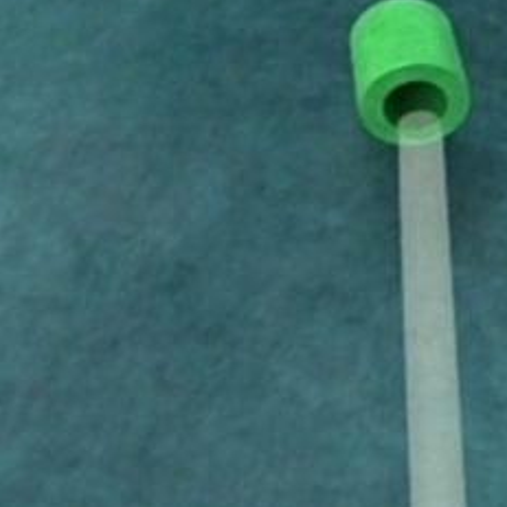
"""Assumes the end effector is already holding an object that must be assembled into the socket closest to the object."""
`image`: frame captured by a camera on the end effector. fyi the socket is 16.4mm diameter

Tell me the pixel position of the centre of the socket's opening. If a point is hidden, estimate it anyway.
(415, 106)
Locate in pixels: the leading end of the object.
(420, 125)
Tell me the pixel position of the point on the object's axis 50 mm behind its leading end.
(427, 291)
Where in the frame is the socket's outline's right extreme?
(447, 99)
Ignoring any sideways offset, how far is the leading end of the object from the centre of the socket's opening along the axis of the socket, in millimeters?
3.0 mm
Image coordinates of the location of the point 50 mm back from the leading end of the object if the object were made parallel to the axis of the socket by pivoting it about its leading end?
(450, 276)
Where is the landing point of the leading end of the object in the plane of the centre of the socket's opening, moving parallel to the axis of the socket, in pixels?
(418, 118)
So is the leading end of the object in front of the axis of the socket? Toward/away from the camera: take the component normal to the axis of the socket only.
no
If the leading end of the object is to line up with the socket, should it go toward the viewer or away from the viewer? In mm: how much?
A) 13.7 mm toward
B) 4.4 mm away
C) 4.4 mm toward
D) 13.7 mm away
C
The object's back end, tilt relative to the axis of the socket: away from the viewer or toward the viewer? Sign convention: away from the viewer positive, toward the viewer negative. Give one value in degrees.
5
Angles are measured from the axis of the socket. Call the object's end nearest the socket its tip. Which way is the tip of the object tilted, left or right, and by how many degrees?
Right, 6 degrees
